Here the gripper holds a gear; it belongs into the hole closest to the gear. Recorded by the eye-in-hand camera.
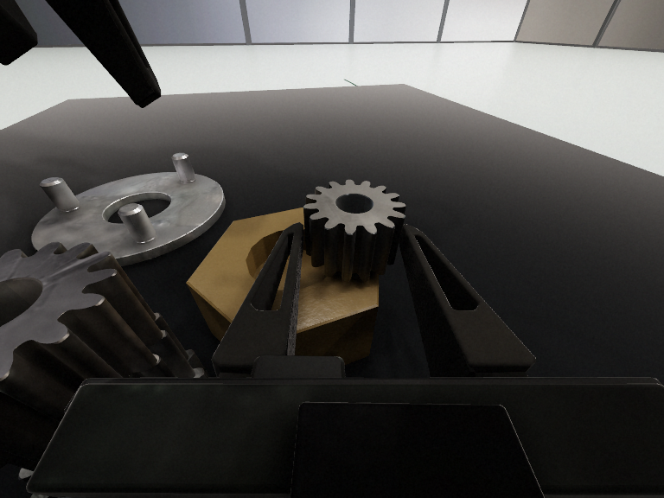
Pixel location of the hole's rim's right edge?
(338, 254)
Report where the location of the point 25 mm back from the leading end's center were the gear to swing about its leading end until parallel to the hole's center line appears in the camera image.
(353, 203)
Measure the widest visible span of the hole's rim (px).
92 px
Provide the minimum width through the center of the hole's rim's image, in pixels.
60 px
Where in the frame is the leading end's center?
(350, 249)
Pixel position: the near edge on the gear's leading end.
(355, 283)
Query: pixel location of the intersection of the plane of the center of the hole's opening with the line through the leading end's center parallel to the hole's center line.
(350, 256)
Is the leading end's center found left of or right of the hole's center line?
right
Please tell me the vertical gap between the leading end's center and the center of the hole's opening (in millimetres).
4.7 mm
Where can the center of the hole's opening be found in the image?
(292, 255)
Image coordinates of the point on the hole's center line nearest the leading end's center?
(292, 247)
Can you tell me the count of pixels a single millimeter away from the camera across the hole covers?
1.4
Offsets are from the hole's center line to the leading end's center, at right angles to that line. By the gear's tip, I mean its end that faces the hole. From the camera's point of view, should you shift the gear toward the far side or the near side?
The far side
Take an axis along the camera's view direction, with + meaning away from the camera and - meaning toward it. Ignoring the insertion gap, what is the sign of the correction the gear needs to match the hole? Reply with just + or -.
+
